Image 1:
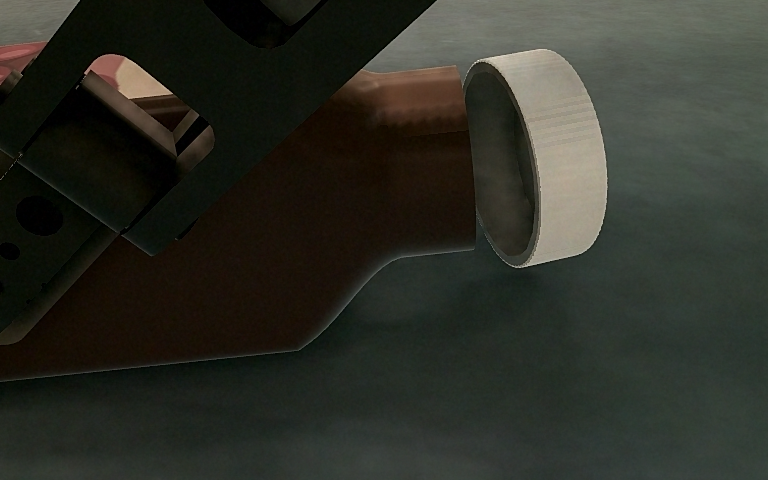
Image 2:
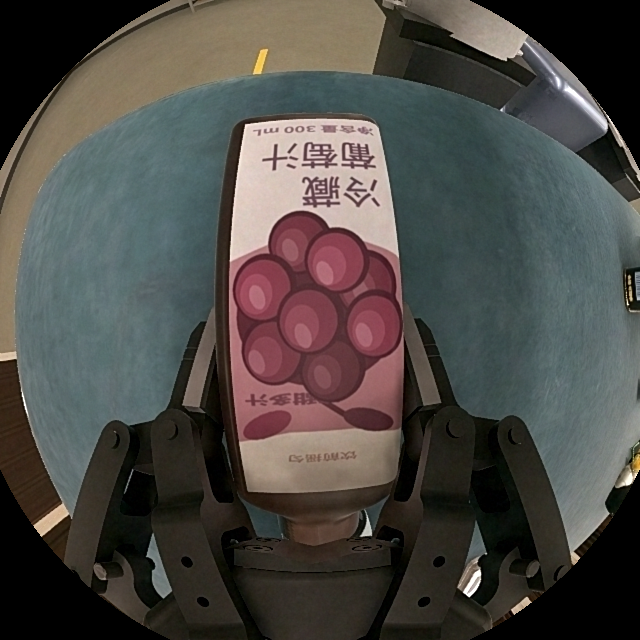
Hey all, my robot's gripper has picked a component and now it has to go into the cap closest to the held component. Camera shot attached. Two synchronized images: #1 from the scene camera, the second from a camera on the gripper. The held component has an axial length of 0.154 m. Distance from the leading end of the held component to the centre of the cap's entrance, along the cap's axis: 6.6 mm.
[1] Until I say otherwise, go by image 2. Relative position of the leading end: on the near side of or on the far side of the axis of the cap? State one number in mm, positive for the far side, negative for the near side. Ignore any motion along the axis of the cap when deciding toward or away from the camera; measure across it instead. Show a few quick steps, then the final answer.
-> Image 2: leading end at (318, 519), cap at (323, 523)
Image 1: leading end at (463, 158), cap at (495, 165)
Let g be the gap along the axis, d the offset away from image 2's camera, and s the offset to the right in image 2
s ≈ -1.3 mm
In image 2 it looks 2.5 mm out along the axis: 0.69 g + 0.73 d + 0.01 s = 2.5
In image 1 it looks -2.4 mm across the axis (down is positive): 0.98 d - 0.21 s = -2.4
Solving: g = 6.5 mm, d = -2.7 mm
Answer: -2.7
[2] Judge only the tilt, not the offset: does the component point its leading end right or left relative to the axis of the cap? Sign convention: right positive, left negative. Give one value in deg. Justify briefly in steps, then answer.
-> Leading end at (318, 519)
50 mm back along its center line: (313, 422)
If it were straight, that would be at (280, 427)
The difference has a component of 32.8 px right
At about 2.8 px/mm, that's 32.8 / 2.8 = 11.7 mm
Its tail end leans asin(11.7 / 50) = 14° that way, so its leading end points left
Answer: -14
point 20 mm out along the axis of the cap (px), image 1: (395, 185)
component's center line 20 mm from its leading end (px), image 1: (357, 169)
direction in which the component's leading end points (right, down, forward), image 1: [0.99, -0.11, -0.02]
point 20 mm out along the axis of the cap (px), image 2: (310, 495)
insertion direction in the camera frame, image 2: [0.27, 0.96, 0.02]
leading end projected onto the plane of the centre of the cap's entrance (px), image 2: (322, 528)
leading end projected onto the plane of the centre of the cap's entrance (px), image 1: (496, 152)
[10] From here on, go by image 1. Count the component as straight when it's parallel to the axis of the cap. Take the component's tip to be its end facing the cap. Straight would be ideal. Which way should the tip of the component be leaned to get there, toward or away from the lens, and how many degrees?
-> Away from the lens, 13°
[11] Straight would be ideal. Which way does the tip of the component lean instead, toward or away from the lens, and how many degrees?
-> Toward the lens, 13°
